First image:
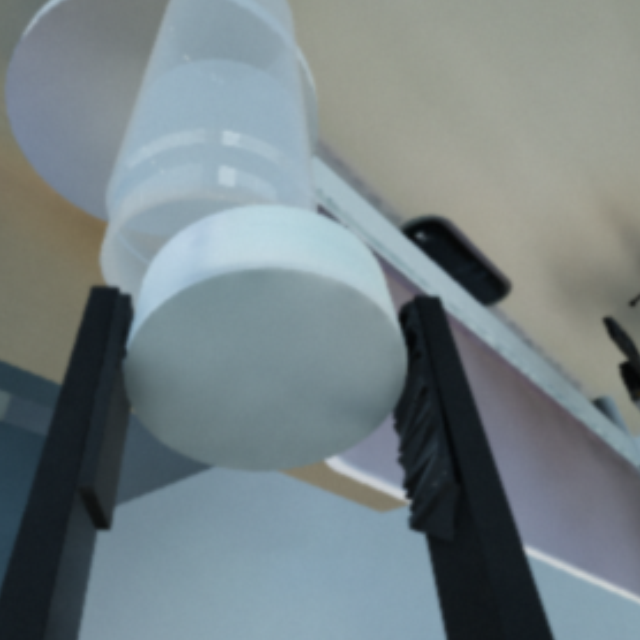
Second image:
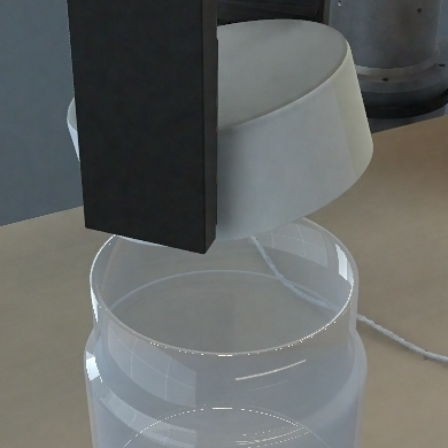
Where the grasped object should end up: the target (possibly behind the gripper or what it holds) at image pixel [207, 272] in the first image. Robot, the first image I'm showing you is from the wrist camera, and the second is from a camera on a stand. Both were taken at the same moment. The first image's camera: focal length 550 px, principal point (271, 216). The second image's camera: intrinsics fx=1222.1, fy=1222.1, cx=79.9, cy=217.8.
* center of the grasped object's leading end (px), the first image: (264, 311)
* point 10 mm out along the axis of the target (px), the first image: (205, 298)
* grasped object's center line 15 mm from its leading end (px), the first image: (266, 349)
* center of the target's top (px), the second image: (222, 271)
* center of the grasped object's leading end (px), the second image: (231, 173)
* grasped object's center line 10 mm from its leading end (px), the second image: (221, 137)
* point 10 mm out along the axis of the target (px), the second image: (223, 237)
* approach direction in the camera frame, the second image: [0.06, 0.84, 0.54]
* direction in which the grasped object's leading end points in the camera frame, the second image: [0.28, 0.86, 0.43]
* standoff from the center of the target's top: 17.2 mm
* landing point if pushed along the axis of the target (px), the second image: (230, 231)
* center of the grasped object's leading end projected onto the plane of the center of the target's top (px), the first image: (263, 264)
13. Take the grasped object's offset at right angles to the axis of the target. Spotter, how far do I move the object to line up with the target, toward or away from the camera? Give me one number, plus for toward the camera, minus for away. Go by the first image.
-4.1 mm
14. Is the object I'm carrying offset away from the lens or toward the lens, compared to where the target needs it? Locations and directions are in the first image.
It's offset toward the lens.
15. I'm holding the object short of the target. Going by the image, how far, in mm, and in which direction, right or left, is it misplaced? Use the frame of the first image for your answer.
16.9 mm, right
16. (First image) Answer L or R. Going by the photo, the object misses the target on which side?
R
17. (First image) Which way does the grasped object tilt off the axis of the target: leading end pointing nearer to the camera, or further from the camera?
further
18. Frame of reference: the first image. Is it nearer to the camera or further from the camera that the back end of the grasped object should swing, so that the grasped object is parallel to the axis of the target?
further
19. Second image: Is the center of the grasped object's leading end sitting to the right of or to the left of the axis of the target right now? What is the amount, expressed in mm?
1.7 mm right
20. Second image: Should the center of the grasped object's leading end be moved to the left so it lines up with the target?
yes
